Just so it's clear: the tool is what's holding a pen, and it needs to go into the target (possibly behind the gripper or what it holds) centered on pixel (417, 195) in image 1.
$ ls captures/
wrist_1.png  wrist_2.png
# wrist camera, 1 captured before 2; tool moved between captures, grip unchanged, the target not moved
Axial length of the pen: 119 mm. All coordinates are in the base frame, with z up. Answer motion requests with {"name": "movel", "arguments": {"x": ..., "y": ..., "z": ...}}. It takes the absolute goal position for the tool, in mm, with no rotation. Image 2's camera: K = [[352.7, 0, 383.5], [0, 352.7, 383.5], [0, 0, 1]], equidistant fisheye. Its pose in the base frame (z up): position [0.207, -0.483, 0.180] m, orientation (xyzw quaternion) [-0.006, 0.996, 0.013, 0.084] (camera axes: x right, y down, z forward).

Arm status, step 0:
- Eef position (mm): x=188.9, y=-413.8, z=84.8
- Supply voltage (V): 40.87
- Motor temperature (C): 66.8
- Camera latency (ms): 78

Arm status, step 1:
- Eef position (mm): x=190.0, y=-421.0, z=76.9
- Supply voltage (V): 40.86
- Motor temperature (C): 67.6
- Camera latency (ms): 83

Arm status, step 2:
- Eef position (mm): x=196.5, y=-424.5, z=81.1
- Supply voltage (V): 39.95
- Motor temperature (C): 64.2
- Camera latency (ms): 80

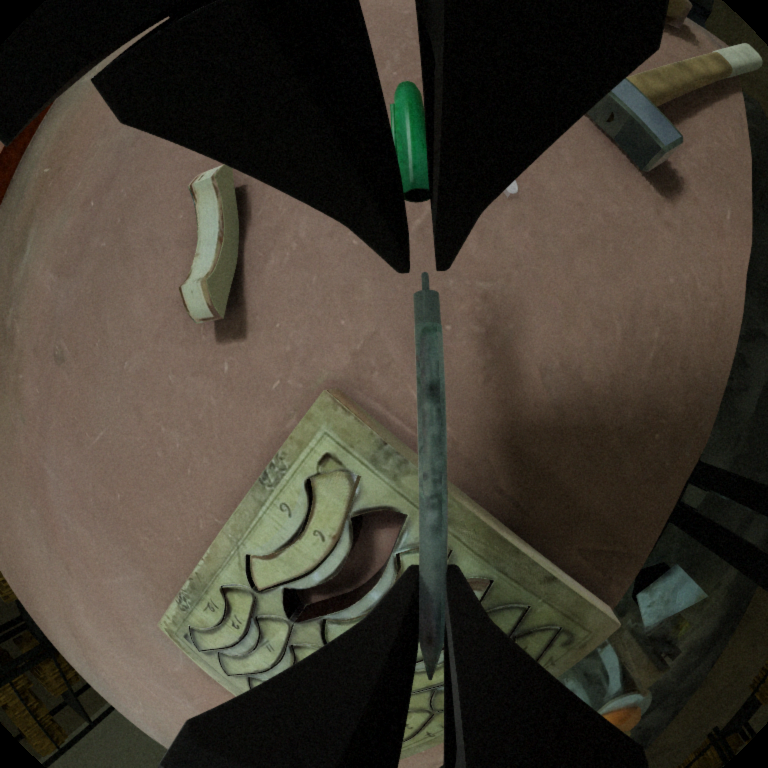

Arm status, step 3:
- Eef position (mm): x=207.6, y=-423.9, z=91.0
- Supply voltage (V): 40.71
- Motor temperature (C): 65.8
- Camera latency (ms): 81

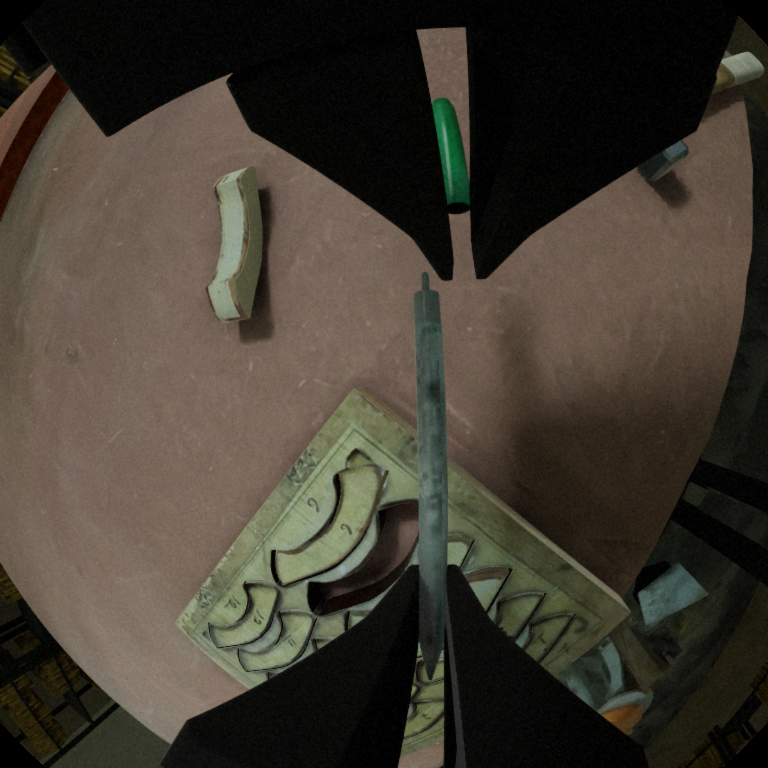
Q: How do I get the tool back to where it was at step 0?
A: {"name": "movel", "arguments": {"x": 188.9, "y": -413.8, "z": 84.8}}
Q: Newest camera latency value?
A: 81 ms
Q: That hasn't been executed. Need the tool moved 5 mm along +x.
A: {"name": "movel", "arguments": {"x": 212.6, "y": -423.9, "z": 91.0}}
